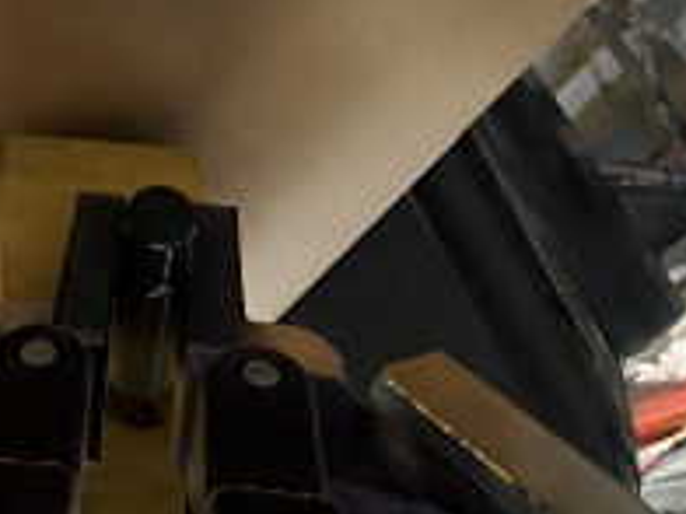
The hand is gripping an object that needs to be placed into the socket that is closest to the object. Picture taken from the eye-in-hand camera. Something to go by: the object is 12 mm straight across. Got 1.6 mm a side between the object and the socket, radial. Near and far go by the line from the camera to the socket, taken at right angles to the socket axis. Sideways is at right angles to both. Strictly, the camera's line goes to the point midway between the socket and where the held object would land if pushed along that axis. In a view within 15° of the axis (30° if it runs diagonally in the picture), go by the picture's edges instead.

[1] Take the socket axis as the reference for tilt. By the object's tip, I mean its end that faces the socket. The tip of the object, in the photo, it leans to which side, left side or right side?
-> right
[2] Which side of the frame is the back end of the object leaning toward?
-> Left
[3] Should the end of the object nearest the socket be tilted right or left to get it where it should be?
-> left
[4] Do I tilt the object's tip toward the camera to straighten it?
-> Yes.
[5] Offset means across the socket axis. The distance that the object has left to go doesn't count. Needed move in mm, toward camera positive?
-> 2.7 mm
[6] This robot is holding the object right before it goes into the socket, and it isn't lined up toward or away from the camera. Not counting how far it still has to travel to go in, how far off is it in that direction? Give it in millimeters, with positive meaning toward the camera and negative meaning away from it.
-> -2.7 mm
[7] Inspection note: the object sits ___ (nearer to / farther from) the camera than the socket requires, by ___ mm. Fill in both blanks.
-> Farther from, 2.7 mm
